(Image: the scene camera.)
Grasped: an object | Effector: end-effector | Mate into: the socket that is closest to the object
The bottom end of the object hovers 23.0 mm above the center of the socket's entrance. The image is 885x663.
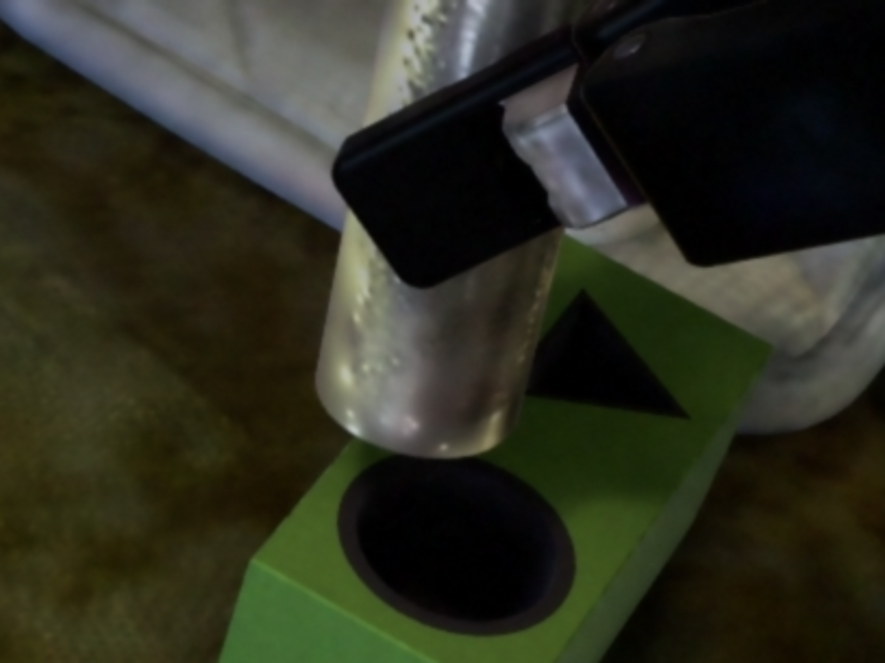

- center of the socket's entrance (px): [457, 540]
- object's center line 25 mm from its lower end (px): [448, 251]
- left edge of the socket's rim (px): [359, 505]
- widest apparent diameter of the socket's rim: 208 px
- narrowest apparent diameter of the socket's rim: 147 px
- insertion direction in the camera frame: [-0.22, 0.64, 0.74]
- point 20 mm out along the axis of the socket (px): [492, 448]
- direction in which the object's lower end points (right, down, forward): [-0.16, 0.76, 0.63]
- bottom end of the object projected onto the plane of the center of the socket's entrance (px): [379, 505]
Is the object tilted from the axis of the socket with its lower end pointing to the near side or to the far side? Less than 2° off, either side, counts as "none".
near side
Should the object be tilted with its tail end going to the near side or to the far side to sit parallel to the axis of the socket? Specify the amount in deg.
7.9° to the near side
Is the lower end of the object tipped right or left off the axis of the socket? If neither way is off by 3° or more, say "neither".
right
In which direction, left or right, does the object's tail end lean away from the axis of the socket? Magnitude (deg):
6.0° left
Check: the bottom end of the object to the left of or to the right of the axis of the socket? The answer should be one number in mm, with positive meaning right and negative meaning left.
-12.7
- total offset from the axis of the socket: 12.8 mm
